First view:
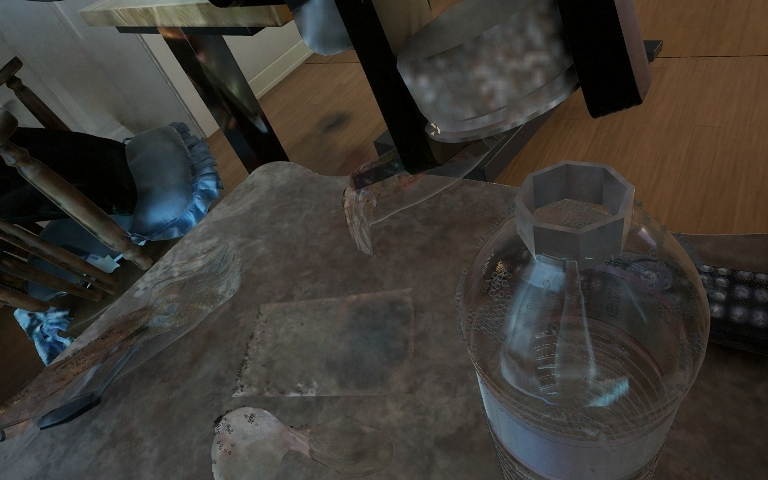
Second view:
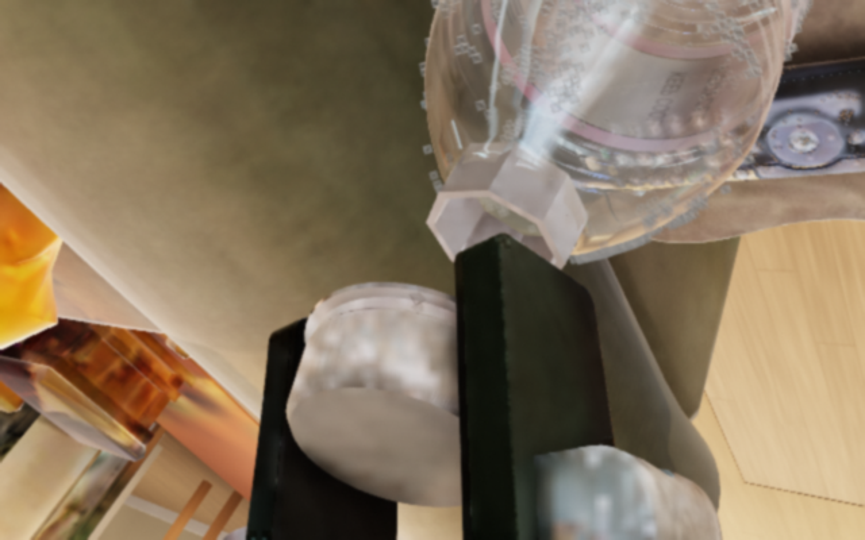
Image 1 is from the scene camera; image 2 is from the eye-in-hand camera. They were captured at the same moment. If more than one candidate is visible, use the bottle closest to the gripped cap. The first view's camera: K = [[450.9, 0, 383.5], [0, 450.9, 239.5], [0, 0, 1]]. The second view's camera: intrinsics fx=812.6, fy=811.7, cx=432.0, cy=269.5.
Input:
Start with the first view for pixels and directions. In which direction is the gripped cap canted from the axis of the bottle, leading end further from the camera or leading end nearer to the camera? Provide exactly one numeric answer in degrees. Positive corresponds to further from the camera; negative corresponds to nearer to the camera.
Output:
-5
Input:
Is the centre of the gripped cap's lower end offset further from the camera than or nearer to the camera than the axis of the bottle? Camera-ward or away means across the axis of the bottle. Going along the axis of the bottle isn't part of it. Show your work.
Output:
The first view: leading end at (504,92), bottle at (571,194)
The second view: leading end at (417,358), bottle at (493,242)
Let g be the gap along the axis, d the offset away from the first view's camera, and s the offset to the right in the first view
s ≈ -11.3 mm
In the first view it looks 18.2 mm out along the axis: 0.75 g + 0.66 d + 0.05 s = 18.2
In the second view it looks -1.2 mm across the axis (right is positive): 0.9 d - 0.43 s = -1.2
Solving: g = 30.9 mm, d = -6.7 mm
So: nearer
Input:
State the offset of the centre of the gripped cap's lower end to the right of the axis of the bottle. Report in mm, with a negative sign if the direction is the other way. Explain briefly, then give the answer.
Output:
Leading end at (504,92), bottle at (571,194)
Gap along the axis ≈ 30.7 mm
Pushed straight on, it lands at (518,218)
Its miss has a component of 54.2 px to the left
Scale that way ≈ 4.81 px/mm
Offset = 54.2 / 4.81 = 11.3 mm
So: -11.3
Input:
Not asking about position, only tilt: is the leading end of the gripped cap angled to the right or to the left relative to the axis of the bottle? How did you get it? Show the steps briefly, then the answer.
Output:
Leading end at (504,92)
10 mm back along its center line: (483,38)
If it were straight, that would be at (498,35)
The difference has a component of 15.5 px to the left
At about 6.42 px/mm, that's 15.5 / 6.42 = 2.4 mm
Its tail end leans asin(2.4 / 10) = 14° that way, so its leading end points to the right
So: right
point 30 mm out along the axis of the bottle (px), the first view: (571,66)
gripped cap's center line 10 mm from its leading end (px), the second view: (396,422)
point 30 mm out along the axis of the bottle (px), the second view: (408,391)
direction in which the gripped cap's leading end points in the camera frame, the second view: [0.24, -0.72, 0.65]
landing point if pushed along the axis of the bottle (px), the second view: (510,196)
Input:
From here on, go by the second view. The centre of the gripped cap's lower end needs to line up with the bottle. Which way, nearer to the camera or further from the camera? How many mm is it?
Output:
13.1 mm further
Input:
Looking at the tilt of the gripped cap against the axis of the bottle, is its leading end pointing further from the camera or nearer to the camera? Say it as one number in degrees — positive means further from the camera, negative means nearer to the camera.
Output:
11
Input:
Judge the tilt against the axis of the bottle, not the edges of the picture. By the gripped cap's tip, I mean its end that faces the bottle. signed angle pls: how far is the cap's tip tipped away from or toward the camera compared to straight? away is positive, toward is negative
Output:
+11°
